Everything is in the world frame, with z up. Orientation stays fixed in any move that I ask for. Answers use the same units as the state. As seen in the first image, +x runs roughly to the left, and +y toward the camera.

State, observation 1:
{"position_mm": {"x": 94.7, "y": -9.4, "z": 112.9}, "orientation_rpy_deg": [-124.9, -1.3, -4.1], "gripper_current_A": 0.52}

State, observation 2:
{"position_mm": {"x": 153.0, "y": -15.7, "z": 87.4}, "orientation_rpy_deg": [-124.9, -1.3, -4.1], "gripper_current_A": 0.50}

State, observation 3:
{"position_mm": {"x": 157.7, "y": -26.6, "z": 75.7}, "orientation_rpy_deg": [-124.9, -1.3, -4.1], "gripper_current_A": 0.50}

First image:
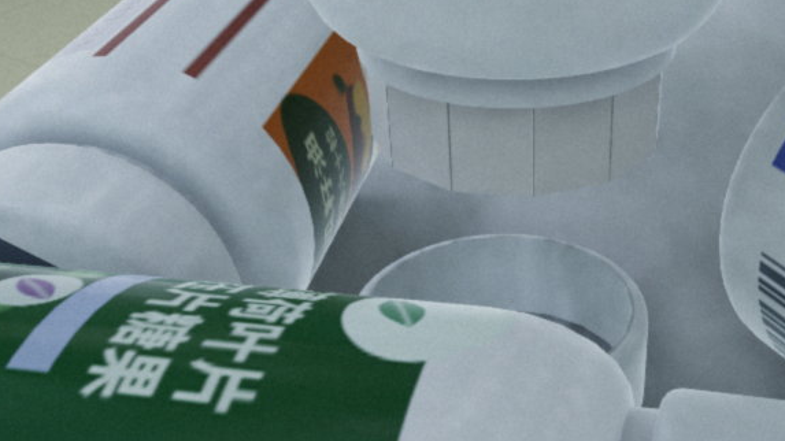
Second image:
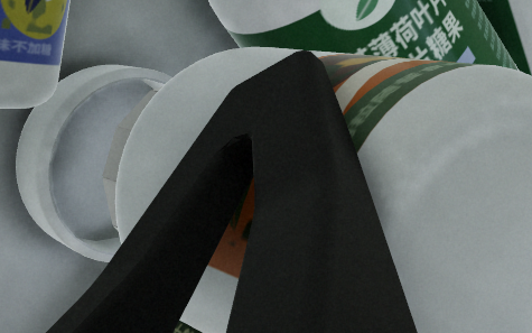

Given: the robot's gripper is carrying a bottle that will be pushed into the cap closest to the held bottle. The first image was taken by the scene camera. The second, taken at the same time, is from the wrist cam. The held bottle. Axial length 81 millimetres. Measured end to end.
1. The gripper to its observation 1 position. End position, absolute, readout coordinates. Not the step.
{"x": 94.7, "y": -9.4, "z": 112.9}
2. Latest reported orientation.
[-124.9, -1.3, -4.1]
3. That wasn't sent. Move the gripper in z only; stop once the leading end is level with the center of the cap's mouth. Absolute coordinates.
{"x": 157.7, "y": -26.6, "z": 48.9}
